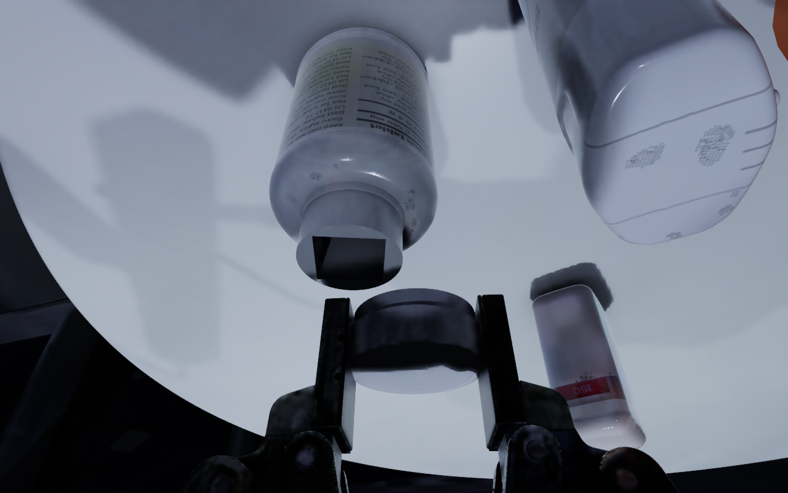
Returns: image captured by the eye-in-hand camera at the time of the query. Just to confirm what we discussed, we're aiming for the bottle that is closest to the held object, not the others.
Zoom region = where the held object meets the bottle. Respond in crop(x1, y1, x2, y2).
crop(180, 70, 600, 490)
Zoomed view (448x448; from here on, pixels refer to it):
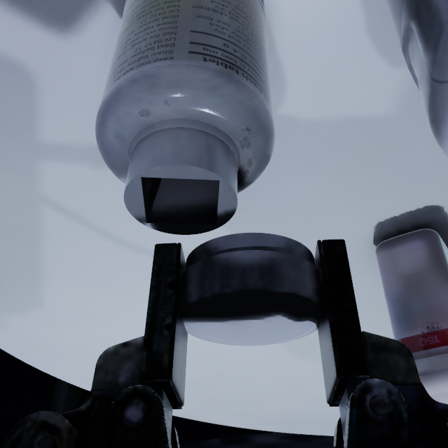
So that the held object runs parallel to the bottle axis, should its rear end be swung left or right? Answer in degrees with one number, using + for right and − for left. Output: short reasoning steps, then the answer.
Leading end at [249, 265]
10 mm back along its center line: [251, 298]
If it were straight, that would be at [250, 297]
The difference has a component of 0.4 px right
At about 3.65 px/mm, that's 0.4 / 3.65 = 0.1 mm
Its rear end leans asin(0.1 / 10) = 1° that way, so its leading end points left
So: -1
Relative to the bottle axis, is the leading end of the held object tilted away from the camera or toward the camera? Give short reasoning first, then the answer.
If it were straight, the held object would be seen about 59° from end-on
It's seen about 63° from end-on
Its rear end leans 63 - 59 = 4° away from the camera, so its leading end points toward the camera
So: Toward
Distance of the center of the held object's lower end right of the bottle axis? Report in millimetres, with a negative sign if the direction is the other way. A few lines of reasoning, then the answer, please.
Leading end at [249, 265], bottle at [181, 202]
Gap along the axis ≈ 13.3 mm
Pushed straight on, it lands at [248, 227]
Its miss has a component of 68.3 px right
Scale that way ≈ 3.41 px/mm
Offset = 68.3 / 3.41 = 20.0 mm
So: +20.0
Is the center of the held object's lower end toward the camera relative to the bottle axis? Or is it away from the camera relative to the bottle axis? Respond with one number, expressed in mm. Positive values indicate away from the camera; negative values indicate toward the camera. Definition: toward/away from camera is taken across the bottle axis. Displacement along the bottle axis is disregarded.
+11.4
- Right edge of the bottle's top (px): [238, 204]
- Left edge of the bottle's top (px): [123, 201]
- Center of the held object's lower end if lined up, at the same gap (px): [177, 242]
